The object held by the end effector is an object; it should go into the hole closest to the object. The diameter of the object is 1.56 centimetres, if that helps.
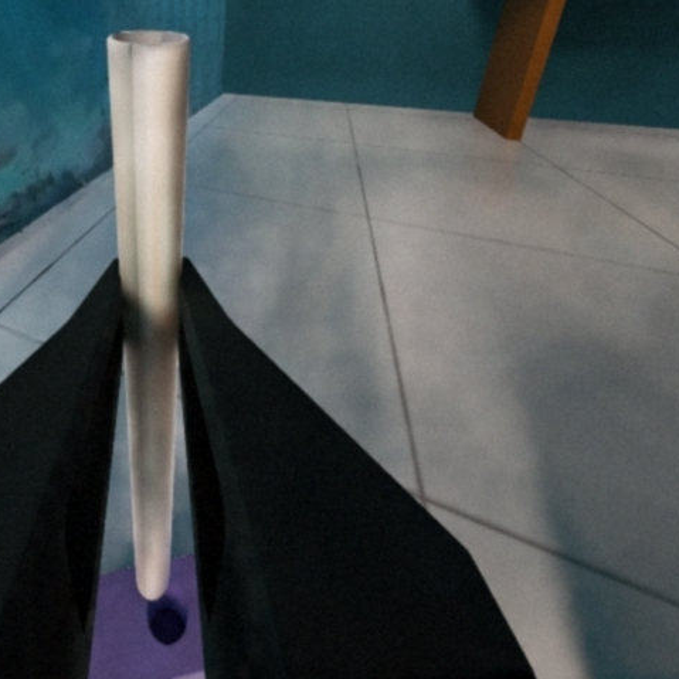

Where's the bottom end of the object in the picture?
(152, 574)
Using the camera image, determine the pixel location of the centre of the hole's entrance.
(167, 611)
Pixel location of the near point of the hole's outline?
(168, 645)
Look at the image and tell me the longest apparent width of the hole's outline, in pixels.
64
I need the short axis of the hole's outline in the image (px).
41
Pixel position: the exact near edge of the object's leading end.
(152, 600)
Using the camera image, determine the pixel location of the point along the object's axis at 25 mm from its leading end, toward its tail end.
(152, 551)
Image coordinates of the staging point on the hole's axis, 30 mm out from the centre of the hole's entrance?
(167, 575)
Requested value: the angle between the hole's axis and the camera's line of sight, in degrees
19
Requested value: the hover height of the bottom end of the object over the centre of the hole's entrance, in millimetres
24.9
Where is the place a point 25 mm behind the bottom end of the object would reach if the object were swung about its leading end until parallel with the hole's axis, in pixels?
(152, 542)
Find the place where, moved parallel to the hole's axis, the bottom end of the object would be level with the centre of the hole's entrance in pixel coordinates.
(153, 603)
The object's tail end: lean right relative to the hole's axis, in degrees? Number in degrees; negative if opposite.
1
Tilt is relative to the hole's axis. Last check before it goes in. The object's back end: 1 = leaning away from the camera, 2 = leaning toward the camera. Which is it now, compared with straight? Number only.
2
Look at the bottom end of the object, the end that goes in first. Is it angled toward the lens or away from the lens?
away
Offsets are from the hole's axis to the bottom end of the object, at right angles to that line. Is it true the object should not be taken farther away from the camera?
Yes
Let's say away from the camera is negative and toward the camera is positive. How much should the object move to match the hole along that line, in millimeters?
+2.6 mm
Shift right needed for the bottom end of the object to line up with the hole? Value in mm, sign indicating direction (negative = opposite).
6.8
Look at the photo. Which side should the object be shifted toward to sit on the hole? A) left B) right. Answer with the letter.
B
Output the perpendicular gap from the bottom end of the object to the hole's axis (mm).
7.3
